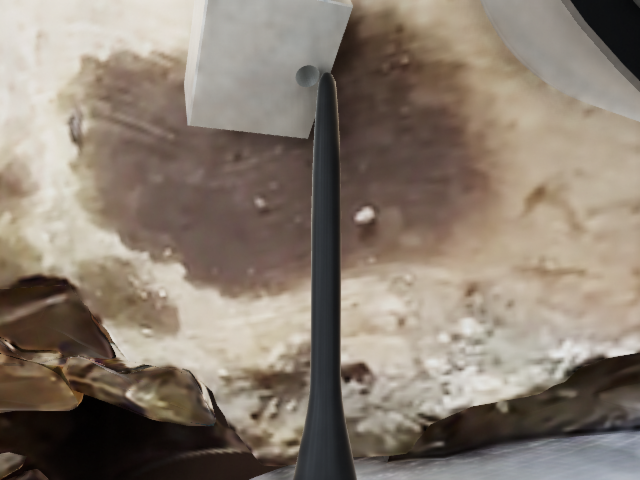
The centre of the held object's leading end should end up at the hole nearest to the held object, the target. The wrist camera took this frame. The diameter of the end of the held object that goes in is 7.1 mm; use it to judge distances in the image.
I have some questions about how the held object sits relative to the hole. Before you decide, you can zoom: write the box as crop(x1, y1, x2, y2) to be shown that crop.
crop(260, 30, 390, 160)
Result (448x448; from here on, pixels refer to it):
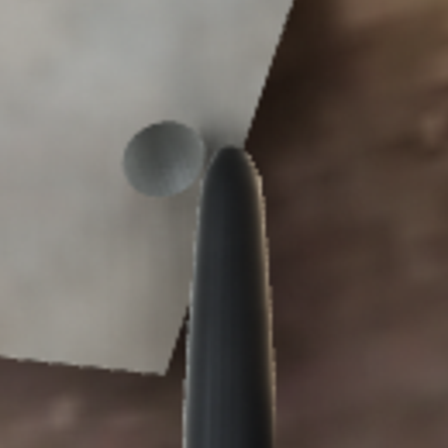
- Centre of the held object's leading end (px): (231, 160)
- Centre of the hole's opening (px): (163, 159)
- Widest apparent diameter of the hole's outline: 85 px
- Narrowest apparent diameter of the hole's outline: 73 px
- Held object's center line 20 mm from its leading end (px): (230, 326)
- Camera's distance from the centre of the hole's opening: 17.3 cm
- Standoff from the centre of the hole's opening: 0.9 mm
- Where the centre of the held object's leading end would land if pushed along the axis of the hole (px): (228, 155)
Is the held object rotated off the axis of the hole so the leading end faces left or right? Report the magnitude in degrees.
15° right
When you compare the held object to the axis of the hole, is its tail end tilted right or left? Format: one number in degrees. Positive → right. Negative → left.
-15
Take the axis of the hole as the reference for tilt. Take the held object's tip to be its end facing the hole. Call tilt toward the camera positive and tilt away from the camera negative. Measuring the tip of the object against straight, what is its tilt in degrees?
+7°
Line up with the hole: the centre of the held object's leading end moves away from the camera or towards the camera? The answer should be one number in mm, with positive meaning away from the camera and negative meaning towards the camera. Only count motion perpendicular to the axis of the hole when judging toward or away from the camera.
-2.2
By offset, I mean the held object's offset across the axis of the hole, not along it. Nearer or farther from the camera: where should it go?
nearer
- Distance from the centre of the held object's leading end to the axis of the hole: 6.1 mm
